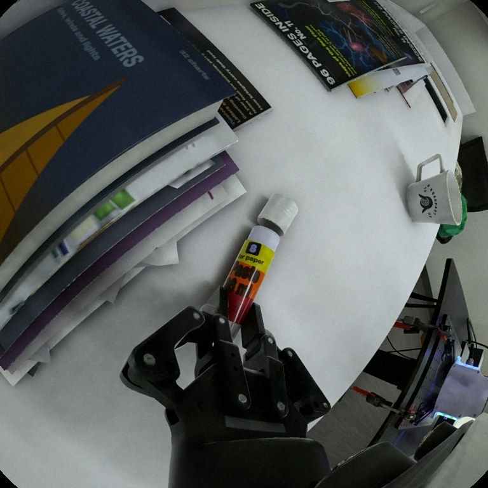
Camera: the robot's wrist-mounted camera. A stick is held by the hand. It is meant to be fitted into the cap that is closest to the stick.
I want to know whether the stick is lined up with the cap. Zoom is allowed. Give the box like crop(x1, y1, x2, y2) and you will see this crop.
crop(160, 190, 340, 370)
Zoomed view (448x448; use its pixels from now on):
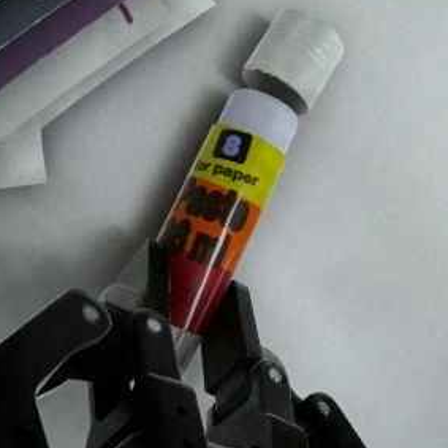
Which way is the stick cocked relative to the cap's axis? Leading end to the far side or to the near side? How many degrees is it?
Near side, 1°
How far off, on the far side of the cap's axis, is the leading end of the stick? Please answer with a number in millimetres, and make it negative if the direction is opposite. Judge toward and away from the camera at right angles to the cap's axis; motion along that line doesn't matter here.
0.4
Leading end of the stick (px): (267, 105)
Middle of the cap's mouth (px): (273, 92)
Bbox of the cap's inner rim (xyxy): [242, 69, 305, 114]
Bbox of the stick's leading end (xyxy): [236, 87, 297, 121]
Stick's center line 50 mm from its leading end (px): (208, 229)
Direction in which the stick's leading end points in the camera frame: [0.43, -0.88, 0.22]
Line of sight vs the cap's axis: 69°
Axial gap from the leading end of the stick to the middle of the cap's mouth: 5.3 mm
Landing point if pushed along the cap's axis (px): (274, 93)
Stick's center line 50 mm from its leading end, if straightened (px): (193, 221)
